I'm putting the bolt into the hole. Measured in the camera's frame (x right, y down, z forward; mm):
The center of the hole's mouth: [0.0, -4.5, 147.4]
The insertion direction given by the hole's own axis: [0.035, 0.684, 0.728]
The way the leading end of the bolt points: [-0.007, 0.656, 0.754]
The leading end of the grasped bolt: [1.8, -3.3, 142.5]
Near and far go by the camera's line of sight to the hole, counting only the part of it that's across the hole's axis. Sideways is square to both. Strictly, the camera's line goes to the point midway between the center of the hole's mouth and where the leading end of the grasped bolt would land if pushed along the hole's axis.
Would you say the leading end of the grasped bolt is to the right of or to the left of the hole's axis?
Right
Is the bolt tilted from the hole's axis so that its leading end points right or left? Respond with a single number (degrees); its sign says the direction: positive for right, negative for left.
-2
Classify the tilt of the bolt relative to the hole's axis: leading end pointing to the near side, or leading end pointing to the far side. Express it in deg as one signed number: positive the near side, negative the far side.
-2
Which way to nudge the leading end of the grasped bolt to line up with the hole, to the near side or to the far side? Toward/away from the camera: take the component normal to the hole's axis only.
Far side
